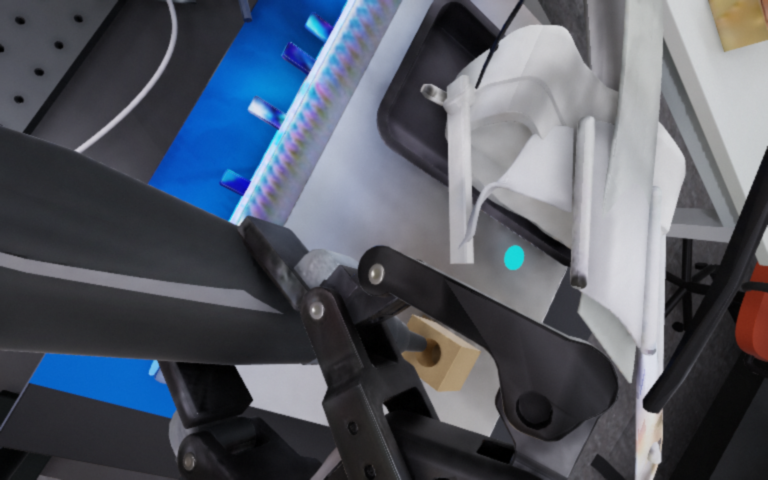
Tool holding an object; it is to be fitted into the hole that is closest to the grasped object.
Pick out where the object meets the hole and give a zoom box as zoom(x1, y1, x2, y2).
zoom(360, 310, 460, 410)
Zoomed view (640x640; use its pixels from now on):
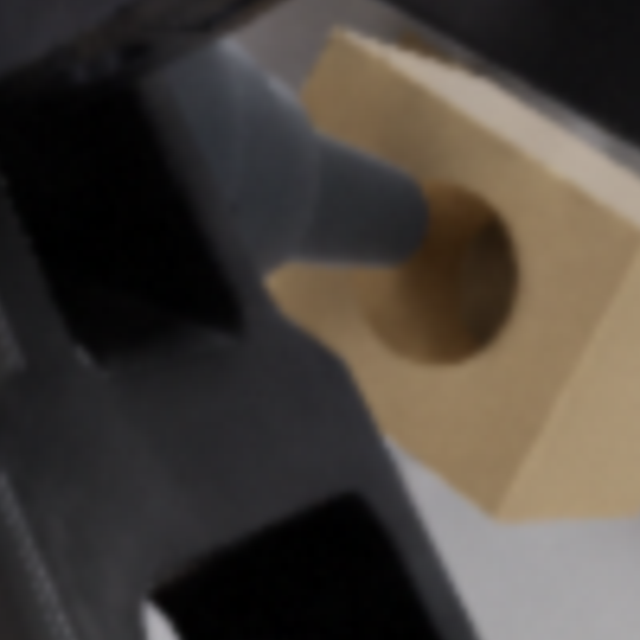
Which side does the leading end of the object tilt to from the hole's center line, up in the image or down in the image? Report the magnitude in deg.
1 degree down
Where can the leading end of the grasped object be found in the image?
(384, 216)
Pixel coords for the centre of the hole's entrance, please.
(434, 272)
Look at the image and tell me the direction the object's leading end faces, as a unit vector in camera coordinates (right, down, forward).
[0.56, 0.34, 0.76]
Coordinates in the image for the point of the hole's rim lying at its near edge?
(517, 288)
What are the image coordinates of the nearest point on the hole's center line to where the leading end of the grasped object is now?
(397, 266)
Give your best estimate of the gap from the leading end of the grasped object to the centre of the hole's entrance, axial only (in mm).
9
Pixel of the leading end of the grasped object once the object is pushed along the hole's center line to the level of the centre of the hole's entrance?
(421, 224)
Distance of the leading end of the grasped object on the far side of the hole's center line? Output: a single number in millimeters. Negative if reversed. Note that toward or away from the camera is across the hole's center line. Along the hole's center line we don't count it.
2
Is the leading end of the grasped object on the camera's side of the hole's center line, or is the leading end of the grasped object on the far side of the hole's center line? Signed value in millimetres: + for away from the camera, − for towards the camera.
2
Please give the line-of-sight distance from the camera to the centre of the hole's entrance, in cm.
24.9 cm
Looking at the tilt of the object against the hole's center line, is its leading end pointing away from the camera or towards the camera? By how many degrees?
4 degrees towards
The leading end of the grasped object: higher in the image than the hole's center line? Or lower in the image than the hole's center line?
Higher
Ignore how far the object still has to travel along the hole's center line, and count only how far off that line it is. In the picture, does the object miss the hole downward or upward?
It misses upward in the picture.
